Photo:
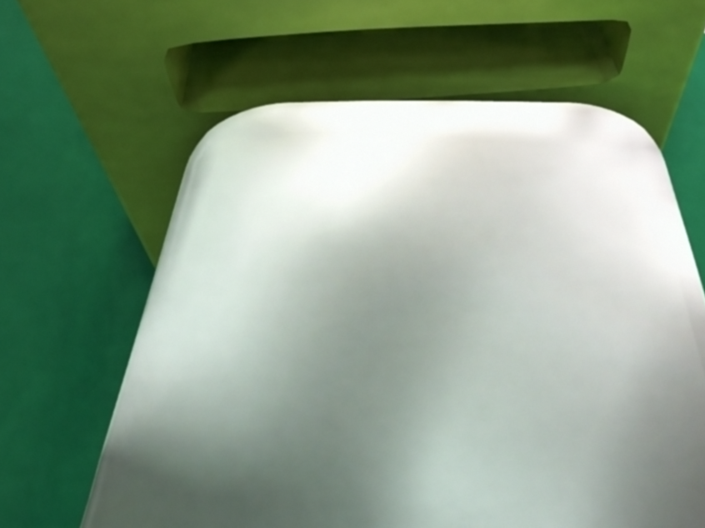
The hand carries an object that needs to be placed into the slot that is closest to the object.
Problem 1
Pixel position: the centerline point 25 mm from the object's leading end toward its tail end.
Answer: (430, 242)
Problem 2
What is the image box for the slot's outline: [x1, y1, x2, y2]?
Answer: [164, 20, 629, 112]
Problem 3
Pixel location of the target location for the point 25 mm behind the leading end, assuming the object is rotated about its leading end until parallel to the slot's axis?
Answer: (446, 241)
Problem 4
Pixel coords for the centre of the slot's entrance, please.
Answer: (407, 64)
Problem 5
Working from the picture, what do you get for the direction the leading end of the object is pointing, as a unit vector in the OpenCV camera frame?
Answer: [-0.05, -0.73, 0.69]
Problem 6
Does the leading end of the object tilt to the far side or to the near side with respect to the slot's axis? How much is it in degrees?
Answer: far side, 1°
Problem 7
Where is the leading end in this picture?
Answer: (428, 119)
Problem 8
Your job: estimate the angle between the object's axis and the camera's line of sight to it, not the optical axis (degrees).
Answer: 46°
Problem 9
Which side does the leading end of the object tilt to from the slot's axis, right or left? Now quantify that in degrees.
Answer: right, 6°
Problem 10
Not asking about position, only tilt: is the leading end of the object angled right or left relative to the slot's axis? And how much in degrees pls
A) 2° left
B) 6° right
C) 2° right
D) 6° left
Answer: B
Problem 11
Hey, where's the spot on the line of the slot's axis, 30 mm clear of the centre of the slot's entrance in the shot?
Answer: (425, 202)
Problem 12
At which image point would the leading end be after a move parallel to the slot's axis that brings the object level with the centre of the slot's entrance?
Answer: (423, 84)
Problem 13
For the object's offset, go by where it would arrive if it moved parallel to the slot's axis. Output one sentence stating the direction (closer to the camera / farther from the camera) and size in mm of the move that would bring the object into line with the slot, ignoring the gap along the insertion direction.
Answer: Move it 5.2 mm closer to the camera.
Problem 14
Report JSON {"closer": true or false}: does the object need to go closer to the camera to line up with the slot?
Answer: {"closer": true}
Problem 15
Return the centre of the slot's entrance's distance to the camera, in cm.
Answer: 12.5 cm
